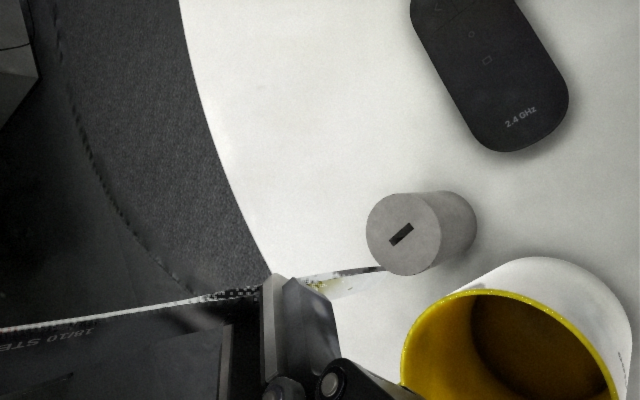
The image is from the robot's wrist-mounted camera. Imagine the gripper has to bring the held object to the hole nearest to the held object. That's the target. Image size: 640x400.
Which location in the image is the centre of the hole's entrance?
x=401, y=234

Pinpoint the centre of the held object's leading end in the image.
x=381, y=276

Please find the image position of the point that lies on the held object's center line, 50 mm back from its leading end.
x=332, y=286

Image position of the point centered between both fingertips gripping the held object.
x=272, y=306

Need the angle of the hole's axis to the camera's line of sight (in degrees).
27°

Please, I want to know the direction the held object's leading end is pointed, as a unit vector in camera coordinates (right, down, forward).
[0.52, 0.06, 0.85]

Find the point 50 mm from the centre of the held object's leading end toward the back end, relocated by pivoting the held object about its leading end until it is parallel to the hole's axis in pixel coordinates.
x=323, y=297

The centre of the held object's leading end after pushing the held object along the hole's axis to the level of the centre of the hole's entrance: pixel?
x=394, y=271

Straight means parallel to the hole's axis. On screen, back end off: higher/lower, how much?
Higher, 4°

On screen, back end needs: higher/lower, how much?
Lower, 4°

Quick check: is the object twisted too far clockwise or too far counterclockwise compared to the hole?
counterclockwise

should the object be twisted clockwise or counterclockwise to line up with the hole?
clockwise

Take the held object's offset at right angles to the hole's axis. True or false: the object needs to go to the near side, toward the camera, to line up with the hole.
True

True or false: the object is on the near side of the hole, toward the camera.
False

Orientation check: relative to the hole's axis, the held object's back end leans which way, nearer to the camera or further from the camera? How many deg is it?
Nearer, 6°

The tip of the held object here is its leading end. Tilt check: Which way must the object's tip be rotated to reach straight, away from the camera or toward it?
The tip must be rotated 6° toward the camera.

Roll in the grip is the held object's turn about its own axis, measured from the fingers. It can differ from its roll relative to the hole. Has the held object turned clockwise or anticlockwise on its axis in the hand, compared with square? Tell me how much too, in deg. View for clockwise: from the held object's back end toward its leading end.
Anticlockwise, 10°
